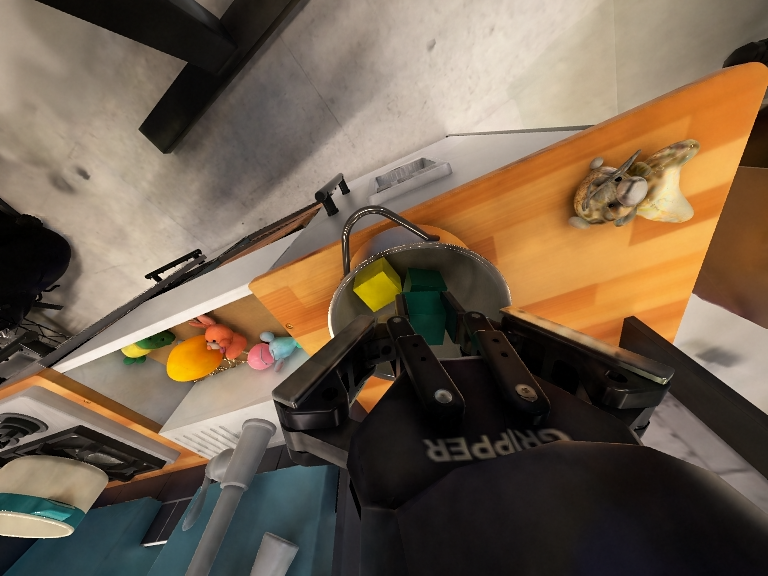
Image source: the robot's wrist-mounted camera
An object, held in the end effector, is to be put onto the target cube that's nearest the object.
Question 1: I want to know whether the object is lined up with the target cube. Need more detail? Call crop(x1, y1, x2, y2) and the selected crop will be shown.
crop(360, 250, 460, 350)
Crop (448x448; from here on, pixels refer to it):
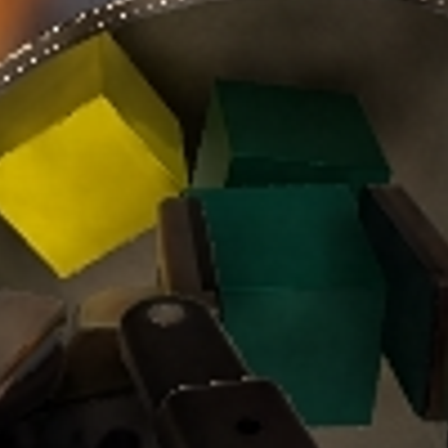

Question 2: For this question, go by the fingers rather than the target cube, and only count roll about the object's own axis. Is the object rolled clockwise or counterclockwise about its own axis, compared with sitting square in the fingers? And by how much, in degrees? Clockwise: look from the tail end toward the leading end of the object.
1° clockwise

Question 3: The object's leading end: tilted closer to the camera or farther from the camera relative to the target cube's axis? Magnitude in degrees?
2° farther

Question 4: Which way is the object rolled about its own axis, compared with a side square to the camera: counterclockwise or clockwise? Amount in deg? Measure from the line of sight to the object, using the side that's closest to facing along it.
17° clockwise

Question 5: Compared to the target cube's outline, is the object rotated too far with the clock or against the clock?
against

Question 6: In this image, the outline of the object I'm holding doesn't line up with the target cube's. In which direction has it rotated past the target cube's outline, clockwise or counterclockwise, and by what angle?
Counterclockwise, 9°.

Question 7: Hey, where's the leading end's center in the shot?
[259, 254]

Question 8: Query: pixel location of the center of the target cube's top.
[294, 229]

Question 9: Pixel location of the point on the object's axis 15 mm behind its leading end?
[274, 305]

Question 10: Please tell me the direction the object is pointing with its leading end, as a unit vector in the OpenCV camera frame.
[-0.04, -0.51, 0.86]

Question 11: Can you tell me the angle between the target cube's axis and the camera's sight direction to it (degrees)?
38

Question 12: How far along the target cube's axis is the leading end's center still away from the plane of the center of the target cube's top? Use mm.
4.4 mm

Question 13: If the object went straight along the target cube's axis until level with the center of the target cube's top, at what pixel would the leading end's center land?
[255, 239]
